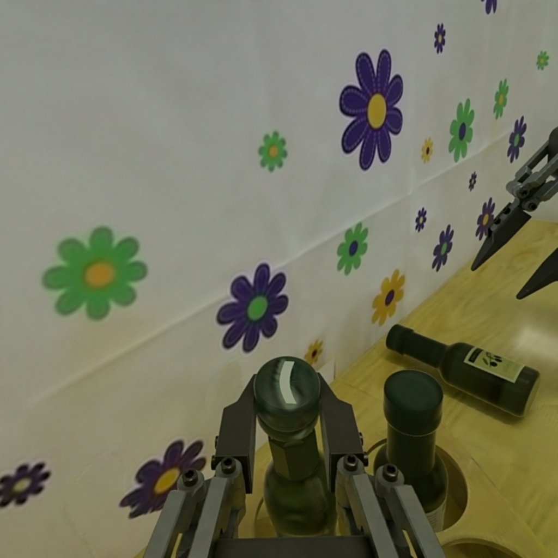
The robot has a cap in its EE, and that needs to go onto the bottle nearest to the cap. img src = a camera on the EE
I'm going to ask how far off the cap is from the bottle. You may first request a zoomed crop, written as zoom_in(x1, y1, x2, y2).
zoom_in(200, 360, 330, 490)
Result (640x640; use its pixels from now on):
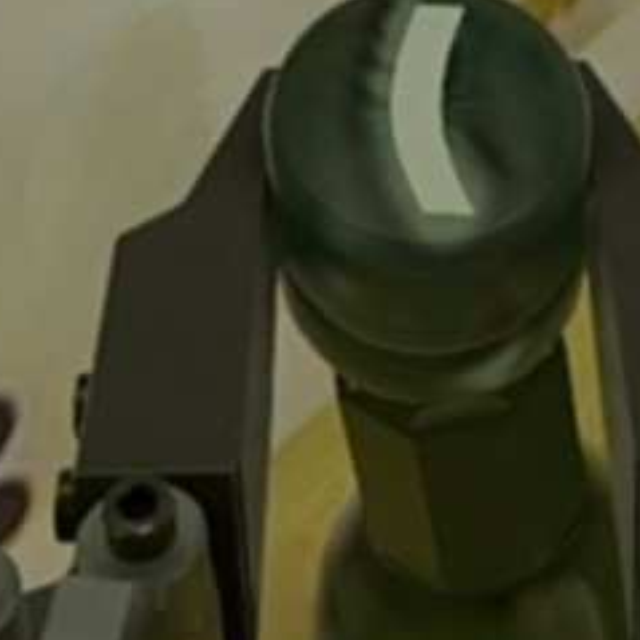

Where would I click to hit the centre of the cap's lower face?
(431, 260)

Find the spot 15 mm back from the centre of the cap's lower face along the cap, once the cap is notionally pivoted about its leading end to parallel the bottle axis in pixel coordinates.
(411, 156)

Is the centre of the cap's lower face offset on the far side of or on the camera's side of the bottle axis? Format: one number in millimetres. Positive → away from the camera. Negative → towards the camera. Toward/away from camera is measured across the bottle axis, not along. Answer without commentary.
-0.3

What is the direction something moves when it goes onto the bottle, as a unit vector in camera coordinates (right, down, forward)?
[0.14, 0.86, 0.49]

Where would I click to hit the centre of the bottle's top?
(444, 332)

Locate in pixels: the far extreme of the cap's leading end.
(409, 129)

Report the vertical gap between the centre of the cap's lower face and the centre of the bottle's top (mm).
11.5

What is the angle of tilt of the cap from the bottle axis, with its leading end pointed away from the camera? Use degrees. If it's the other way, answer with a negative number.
13

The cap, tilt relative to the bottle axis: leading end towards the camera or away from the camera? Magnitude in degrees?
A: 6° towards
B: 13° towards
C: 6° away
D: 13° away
D

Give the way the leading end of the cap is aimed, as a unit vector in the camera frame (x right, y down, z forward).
[0.03, 0.74, 0.67]

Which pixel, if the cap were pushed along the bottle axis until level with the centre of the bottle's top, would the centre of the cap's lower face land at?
(445, 334)

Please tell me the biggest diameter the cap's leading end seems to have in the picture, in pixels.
300

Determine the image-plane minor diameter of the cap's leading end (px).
280
